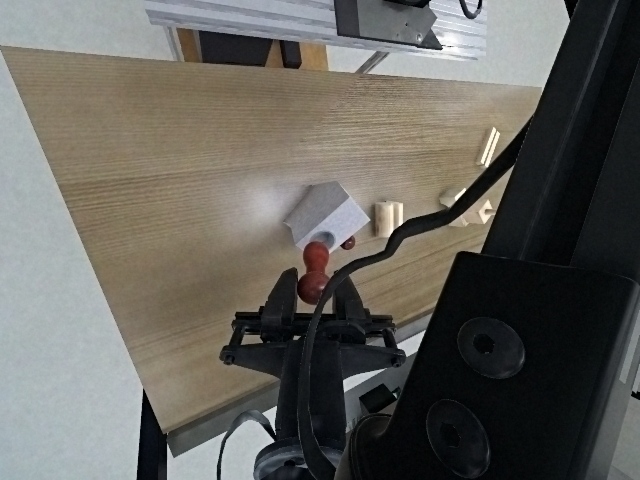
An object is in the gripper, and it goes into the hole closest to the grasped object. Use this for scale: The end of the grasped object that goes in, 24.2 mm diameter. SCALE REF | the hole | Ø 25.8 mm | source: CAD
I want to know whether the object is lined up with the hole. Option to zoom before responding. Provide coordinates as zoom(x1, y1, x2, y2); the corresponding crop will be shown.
zoom(270, 200, 390, 320)
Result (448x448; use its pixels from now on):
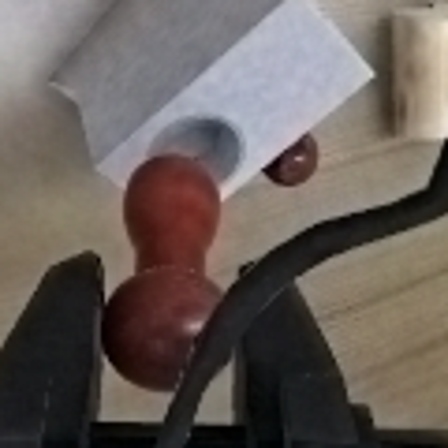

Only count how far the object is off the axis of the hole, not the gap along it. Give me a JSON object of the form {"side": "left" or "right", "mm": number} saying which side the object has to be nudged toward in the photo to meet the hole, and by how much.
{"side": "right", "mm": 8.9}

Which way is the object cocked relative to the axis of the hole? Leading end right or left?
right

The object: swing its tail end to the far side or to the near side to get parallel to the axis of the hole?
far side

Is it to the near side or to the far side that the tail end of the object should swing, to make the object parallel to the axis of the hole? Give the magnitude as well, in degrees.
far side, 7°

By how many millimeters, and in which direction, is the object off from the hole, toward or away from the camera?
8.4 mm toward the camera

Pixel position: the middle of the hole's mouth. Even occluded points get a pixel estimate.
[196, 157]

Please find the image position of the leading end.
[172, 190]

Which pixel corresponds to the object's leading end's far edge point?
[185, 225]

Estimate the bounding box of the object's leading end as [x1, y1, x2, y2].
[126, 152, 218, 226]

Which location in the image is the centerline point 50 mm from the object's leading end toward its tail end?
[168, 341]

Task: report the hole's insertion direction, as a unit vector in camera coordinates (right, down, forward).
[-0.23, -0.58, 0.78]

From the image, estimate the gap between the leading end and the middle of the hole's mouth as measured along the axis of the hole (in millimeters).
19.0 mm

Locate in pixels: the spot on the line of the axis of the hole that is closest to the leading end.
[213, 201]

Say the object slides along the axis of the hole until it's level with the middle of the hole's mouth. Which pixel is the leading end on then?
[157, 146]
